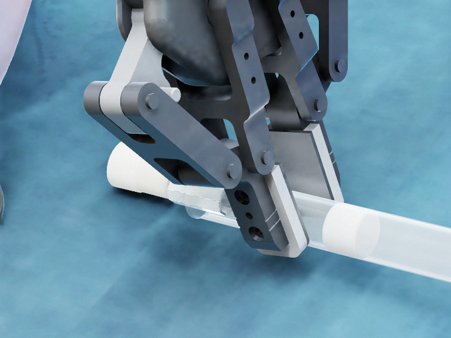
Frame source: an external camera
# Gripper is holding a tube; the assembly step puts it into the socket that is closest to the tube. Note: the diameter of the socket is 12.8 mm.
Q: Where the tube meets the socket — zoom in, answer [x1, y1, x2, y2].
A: [120, 120, 230, 230]
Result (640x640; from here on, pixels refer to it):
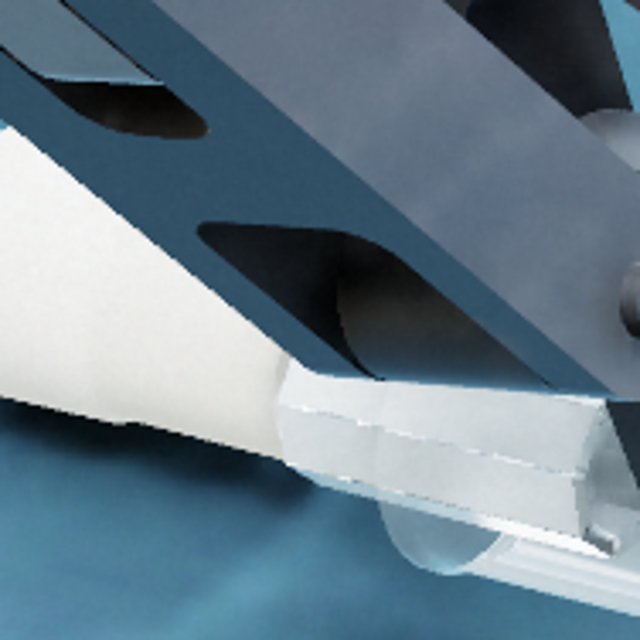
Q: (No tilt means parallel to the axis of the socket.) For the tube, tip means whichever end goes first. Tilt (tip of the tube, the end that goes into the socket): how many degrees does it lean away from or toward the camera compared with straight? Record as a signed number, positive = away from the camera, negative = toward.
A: 7°
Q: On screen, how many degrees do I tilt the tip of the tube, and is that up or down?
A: 4°, up
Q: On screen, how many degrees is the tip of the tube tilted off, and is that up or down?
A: 4°, down
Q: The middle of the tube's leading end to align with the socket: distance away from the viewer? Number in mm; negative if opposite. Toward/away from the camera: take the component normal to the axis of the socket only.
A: +6.1
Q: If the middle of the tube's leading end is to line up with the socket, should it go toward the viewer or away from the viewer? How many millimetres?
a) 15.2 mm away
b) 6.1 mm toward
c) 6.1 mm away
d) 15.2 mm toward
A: c
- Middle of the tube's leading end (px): (331,395)
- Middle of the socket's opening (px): (325,360)
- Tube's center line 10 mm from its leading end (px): (451,424)
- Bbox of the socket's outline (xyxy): [272, 269, 376, 450]
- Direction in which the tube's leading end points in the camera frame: [-0.81, -0.19, 0.55]
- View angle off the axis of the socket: 62°
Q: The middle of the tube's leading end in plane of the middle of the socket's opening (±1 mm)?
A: No
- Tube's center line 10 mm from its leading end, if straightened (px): (456,438)
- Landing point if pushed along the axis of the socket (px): (274,375)
